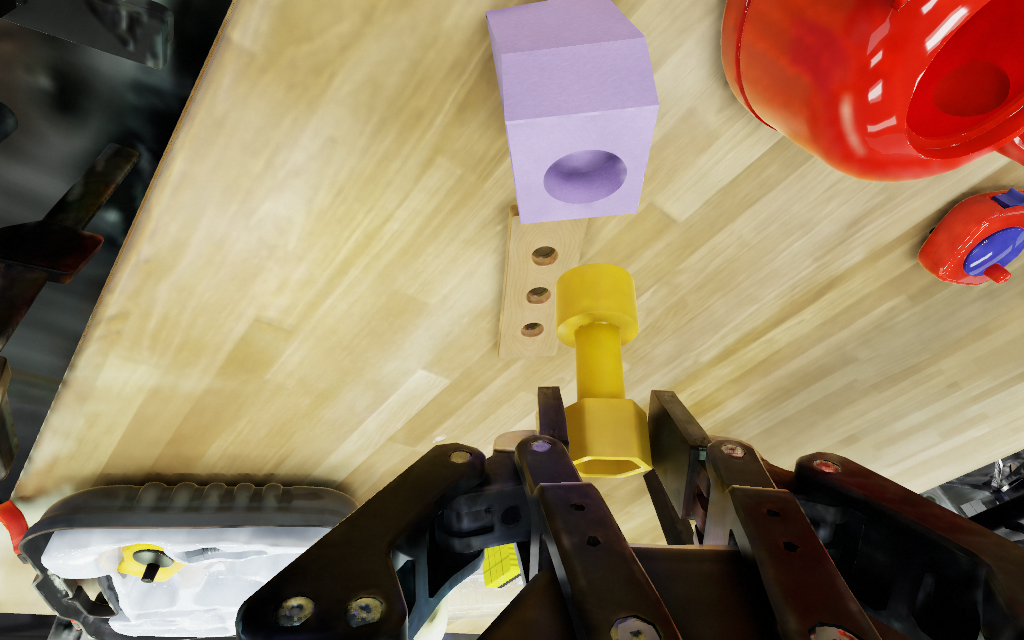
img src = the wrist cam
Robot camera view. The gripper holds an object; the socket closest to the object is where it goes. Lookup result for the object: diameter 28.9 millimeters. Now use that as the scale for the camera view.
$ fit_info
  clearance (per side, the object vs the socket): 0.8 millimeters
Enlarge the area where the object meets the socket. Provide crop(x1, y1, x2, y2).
crop(380, 80, 890, 590)
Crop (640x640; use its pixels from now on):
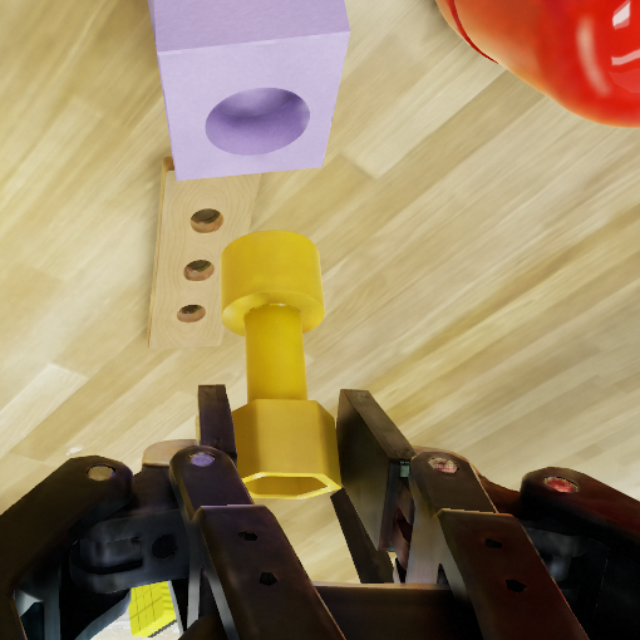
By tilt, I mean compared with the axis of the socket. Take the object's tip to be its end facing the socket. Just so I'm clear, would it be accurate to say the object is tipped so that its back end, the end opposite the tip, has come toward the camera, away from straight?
Yes
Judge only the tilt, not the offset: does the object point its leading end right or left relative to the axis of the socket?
Right
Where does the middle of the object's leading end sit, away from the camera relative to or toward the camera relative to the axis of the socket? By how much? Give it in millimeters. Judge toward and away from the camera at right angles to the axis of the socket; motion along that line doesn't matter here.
Away, 15.9 mm
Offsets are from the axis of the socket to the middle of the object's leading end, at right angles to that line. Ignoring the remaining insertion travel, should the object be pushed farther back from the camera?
No.
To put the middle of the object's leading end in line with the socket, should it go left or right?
Right
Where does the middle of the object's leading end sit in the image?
(268, 258)
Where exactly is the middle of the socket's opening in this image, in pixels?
(257, 123)
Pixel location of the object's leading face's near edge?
(265, 229)
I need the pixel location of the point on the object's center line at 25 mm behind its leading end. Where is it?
(273, 335)
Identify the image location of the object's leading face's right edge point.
(319, 253)
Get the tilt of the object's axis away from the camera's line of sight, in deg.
57°
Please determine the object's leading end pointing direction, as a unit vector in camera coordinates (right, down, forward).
[0.03, -0.87, 0.49]
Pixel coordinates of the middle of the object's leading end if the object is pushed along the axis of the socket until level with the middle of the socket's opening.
(256, 156)
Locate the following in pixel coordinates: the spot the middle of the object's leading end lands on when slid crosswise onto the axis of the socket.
(270, 231)
